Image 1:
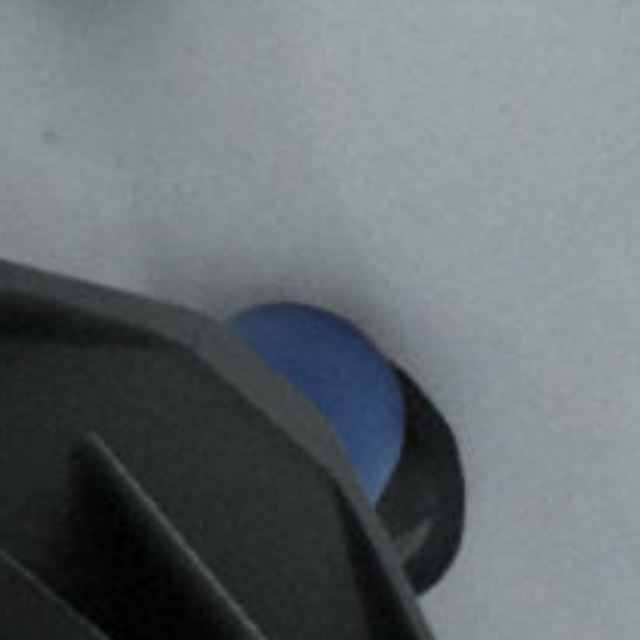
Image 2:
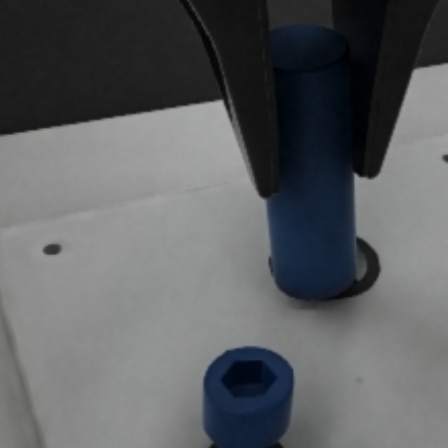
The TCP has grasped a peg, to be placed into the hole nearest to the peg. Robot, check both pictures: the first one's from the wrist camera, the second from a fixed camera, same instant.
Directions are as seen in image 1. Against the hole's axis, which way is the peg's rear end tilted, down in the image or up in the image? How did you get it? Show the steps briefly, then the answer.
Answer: Leading end at (292, 410)
10 mm back along its center line: (263, 452)
If it were straight, that would be at (250, 464)
The difference has a component of 14.0 px up in the image
At about 13.88 px/mm, that's 14.0 / 13.88 = 1.0 mm
Its rear end leans asin(1.0 / 10) = 6° that way, so its leading end points down in the image
Final answer: Up
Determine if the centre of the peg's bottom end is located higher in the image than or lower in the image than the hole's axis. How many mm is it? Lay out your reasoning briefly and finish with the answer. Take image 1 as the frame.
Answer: Leading end at (292, 410), hole at (316, 477)
Gap along the axis ≈ 2.0 mm
Pushed straight in, it lands at (300, 400)
Its miss has a component of 74.5 px up in the image
Scale that way ≈ 12.95 px/mm
Offset = 74.5 / 12.95 = 5.8 mm
Final answer: 5.8 mm higher
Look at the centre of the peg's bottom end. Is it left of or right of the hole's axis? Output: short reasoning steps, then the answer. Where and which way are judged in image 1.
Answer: Leading end at (292, 410), hole at (316, 477)
Gap along the axis ≈ 2.0 mm
Pushed straight in, it lands at (300, 400)
Its miss has a component of 18.3 px left
Scale that way ≈ 13.67 px/mm
Offset = 18.3 / 13.67 = 1.3 mm
Final answer: Left
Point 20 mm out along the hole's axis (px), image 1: (231, 599)
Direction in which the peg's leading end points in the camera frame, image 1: [0.33, -0.11, 0.94]
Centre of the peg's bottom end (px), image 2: (315, 272)
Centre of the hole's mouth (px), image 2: (324, 262)
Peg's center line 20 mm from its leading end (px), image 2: (309, 190)
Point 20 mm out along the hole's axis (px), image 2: (332, 179)
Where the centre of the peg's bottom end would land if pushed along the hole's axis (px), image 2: (314, 280)
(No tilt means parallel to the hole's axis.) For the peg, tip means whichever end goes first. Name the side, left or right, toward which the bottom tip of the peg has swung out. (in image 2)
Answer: right
